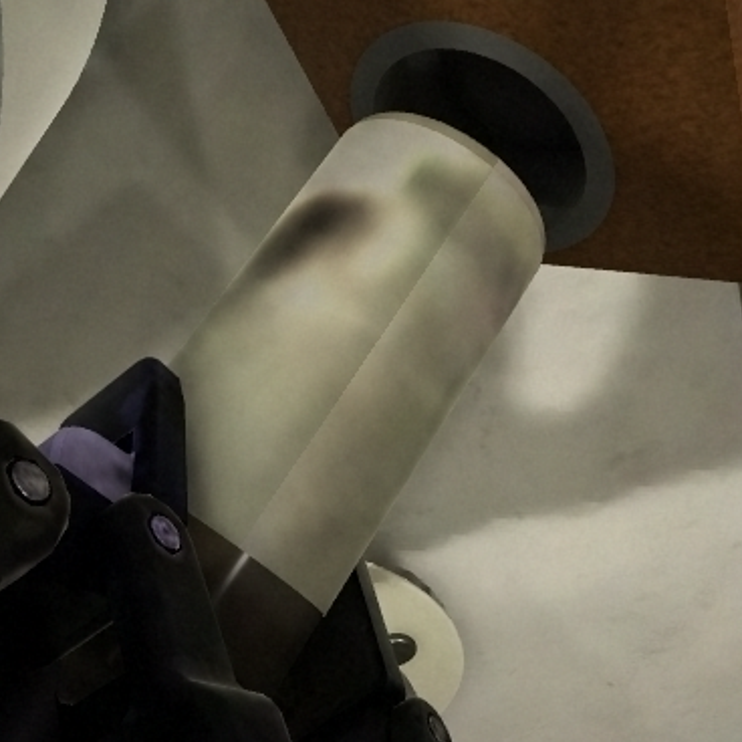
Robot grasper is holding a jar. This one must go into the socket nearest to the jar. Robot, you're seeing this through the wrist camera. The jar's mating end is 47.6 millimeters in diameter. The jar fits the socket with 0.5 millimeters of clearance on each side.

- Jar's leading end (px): (445, 196)
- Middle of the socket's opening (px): (474, 150)
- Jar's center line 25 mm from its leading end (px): (378, 289)
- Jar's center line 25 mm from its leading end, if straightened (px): (383, 285)
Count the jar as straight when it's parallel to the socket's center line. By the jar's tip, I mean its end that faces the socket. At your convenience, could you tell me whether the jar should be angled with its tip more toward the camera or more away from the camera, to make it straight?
Away
